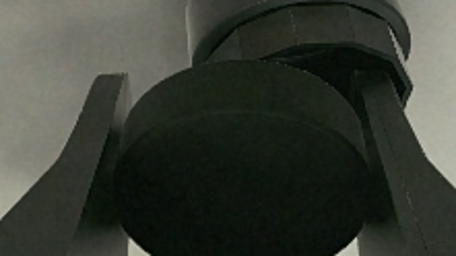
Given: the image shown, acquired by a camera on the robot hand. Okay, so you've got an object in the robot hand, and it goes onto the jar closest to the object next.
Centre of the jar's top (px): (310, 106)
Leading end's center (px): (242, 152)
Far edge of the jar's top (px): (315, 158)
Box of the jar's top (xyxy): [209, 42, 411, 159]
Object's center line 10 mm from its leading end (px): (242, 192)
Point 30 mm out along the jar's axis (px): (340, 249)
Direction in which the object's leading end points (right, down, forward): [0.01, -0.59, 0.81]
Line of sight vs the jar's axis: 56.7 degrees
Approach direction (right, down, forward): [-0.10, -0.75, 0.66]
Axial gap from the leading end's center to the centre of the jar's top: 8 mm
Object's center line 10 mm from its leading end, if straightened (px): (248, 198)
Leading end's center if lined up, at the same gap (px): (316, 139)
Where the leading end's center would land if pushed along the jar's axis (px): (237, 119)

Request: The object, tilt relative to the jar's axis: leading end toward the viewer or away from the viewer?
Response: Away

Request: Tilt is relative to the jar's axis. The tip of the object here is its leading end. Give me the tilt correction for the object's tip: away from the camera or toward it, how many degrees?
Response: Toward the camera, 13.7°

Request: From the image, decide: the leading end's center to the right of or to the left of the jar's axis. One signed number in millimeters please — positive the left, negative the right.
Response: 15

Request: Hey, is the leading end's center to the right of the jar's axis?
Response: No

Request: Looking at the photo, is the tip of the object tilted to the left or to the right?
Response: To the right.

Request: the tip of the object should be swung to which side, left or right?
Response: left
